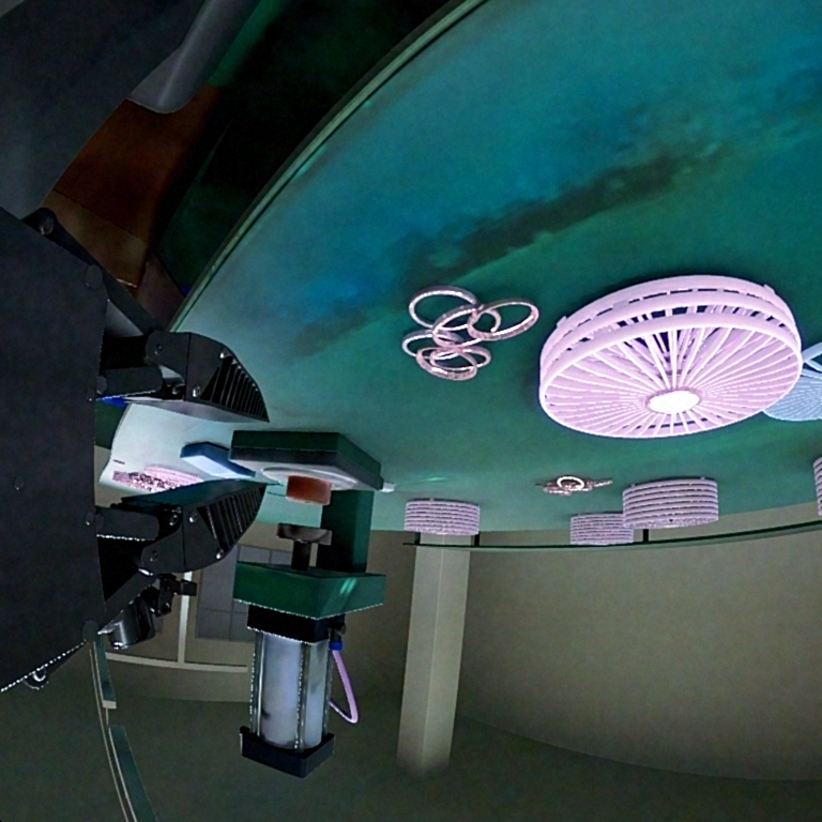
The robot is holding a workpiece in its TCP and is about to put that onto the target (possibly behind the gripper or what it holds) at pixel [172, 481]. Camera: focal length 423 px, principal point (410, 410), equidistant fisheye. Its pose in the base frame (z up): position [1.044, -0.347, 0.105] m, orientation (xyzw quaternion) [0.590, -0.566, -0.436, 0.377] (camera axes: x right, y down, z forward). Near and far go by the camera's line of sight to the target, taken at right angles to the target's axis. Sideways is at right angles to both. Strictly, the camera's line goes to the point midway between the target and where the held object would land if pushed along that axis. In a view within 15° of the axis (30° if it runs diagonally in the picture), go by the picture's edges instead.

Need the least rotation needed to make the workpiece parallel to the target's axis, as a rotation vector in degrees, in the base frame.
[5, 2, 0]

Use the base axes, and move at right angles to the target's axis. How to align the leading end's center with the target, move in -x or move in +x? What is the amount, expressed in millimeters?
Unclear from this view: somewhere between 11 mm -x and 8 mm +x. I'd look again from closer, or from another side.

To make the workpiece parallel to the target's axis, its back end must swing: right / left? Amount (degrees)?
3° right

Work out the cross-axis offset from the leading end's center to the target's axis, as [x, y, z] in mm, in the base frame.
[-7.0, 17.5, 0.0]

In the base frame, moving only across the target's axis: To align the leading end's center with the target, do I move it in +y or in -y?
+y

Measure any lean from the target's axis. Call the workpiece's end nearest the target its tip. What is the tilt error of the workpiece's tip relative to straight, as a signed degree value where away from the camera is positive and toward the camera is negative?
-4°

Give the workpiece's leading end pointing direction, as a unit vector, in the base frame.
[0.03, -0.08, -1.00]

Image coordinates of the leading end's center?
(175, 490)

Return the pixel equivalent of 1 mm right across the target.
0.4

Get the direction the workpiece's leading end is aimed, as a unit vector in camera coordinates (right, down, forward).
[0.17, -0.94, 0.30]

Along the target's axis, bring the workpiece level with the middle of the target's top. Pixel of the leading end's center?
(177, 482)
